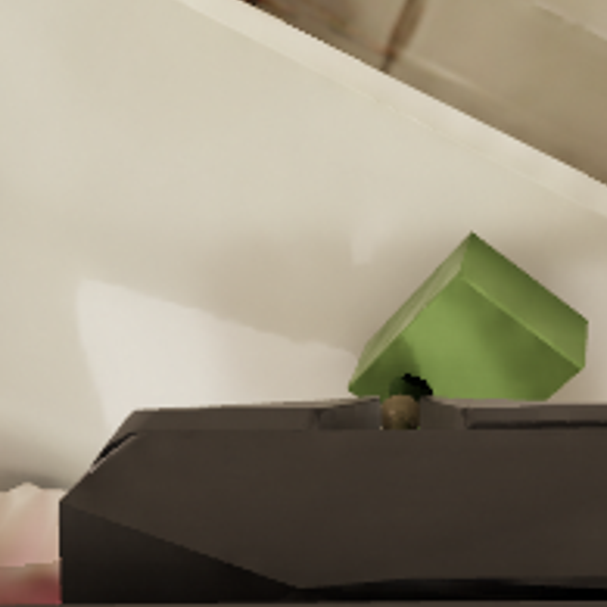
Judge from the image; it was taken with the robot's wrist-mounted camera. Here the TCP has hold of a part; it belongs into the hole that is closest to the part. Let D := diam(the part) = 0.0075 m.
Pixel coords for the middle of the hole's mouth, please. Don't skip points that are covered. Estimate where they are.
[410, 393]
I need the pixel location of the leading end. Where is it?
[400, 414]
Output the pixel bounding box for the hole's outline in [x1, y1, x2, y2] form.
[388, 374, 433, 412]
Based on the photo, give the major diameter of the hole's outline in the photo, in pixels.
47
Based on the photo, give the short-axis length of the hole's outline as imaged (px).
36
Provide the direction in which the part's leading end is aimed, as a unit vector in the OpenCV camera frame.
[0.01, -0.17, 0.99]
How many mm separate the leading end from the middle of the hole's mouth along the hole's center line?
6 mm
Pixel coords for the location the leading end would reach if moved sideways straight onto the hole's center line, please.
[403, 415]
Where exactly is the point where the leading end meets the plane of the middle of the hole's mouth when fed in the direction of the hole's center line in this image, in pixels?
[407, 392]
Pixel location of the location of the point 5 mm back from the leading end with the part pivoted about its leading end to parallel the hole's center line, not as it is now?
[393, 433]
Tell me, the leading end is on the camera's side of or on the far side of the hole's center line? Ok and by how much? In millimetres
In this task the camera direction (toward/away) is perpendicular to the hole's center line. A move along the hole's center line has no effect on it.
0 mm
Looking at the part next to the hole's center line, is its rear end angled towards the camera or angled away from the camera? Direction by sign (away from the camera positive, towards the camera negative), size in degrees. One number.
-18
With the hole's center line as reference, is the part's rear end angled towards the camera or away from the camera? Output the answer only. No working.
Towards
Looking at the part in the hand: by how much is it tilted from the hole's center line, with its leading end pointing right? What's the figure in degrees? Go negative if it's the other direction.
-8
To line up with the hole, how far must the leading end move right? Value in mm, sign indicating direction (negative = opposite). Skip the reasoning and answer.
+1
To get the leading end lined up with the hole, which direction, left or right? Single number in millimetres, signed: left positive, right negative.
-1
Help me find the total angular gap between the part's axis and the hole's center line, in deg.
20
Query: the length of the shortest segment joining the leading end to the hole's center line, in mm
1
